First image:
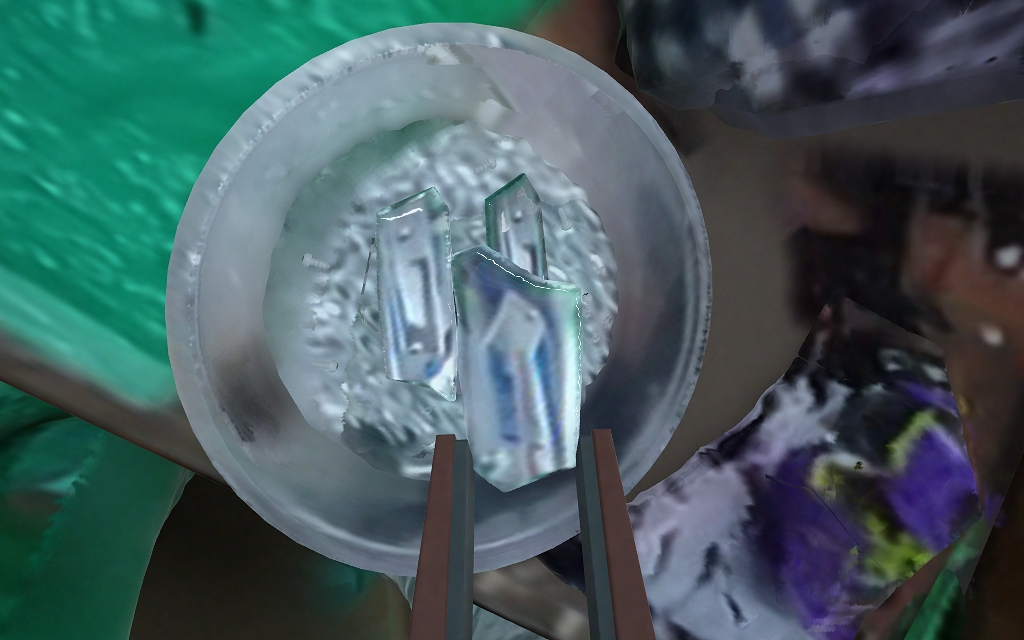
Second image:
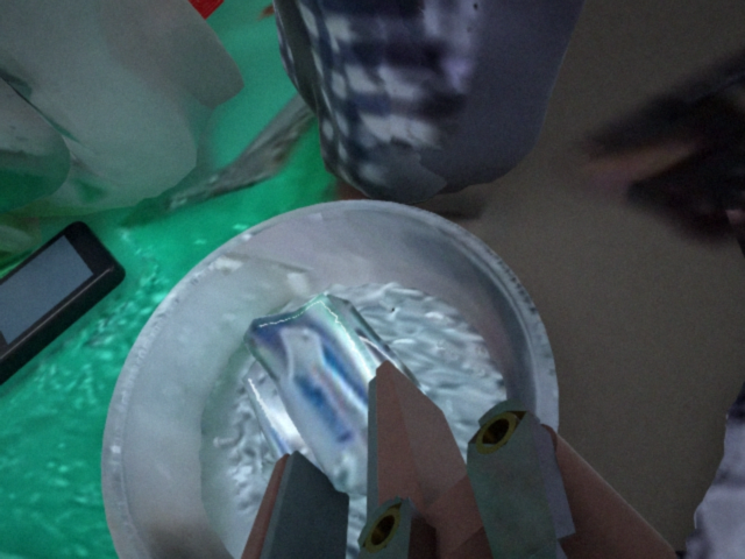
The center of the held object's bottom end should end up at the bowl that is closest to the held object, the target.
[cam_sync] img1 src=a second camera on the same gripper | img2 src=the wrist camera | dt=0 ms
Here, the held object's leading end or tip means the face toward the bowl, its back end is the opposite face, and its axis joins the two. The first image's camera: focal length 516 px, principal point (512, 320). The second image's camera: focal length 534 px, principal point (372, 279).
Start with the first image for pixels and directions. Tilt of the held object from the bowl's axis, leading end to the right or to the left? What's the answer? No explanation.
Right

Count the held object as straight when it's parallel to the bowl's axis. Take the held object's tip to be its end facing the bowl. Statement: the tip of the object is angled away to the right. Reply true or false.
true

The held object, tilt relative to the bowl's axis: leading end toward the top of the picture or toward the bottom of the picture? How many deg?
Up, 1 degree

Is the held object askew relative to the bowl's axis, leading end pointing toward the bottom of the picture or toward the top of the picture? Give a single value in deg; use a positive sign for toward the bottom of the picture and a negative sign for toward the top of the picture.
-1

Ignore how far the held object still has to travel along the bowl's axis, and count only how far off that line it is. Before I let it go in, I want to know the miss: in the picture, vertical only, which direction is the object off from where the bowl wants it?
Down

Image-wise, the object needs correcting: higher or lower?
Higher
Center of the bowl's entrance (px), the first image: (482, 322)
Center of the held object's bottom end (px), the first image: (519, 390)
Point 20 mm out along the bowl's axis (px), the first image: (505, 338)
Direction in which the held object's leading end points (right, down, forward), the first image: [-0.01, -0.20, 0.98]
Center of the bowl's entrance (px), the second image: (312, 383)
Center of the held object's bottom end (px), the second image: (337, 398)
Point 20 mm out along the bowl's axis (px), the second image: (289, 358)
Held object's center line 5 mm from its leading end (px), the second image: (327, 395)
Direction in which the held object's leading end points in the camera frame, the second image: [0.47, 0.33, 0.82]
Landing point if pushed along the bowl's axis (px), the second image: (350, 413)
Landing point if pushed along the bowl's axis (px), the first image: (504, 376)
